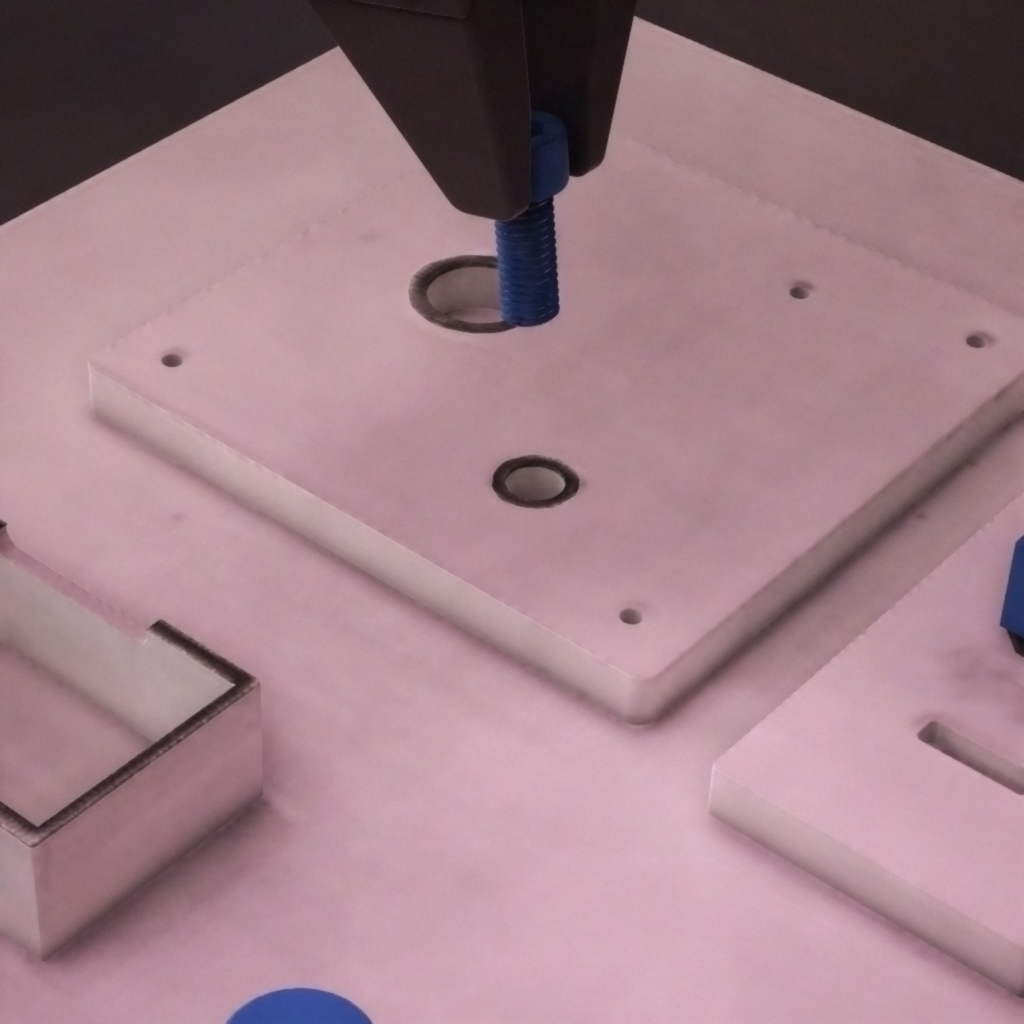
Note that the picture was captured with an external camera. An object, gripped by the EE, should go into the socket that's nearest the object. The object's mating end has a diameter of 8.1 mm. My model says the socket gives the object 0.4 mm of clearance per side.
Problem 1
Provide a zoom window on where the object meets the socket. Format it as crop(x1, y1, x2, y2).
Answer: crop(250, 50, 850, 650)
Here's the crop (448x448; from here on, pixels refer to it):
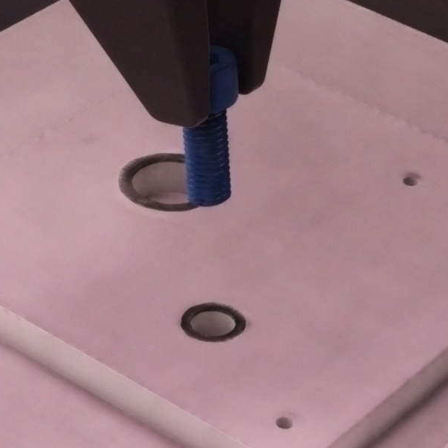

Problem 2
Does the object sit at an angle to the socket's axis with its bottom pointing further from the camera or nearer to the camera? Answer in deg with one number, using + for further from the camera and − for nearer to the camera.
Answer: -5

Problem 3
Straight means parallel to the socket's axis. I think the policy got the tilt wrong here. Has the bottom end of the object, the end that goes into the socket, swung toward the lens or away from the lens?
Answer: toward

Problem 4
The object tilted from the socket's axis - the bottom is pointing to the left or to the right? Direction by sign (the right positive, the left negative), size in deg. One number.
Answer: 6

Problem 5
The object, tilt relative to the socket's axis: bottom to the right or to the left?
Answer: right

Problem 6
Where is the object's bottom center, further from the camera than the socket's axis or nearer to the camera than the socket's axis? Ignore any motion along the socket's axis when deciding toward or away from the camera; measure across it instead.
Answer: nearer

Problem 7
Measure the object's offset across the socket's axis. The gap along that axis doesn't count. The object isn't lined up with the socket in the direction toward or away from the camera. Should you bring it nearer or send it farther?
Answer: Farther
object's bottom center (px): [209, 196]
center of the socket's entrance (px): [213, 322]
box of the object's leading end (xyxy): [187, 186, 231, 207]
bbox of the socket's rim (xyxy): [190, 308, 235, 336]
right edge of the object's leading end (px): [231, 196]
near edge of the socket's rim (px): [212, 336]
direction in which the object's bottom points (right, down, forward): [0.06, 0.84, 0.55]
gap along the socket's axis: 34.2 mm
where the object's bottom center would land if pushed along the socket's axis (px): [202, 341]
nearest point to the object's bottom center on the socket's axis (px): [221, 178]
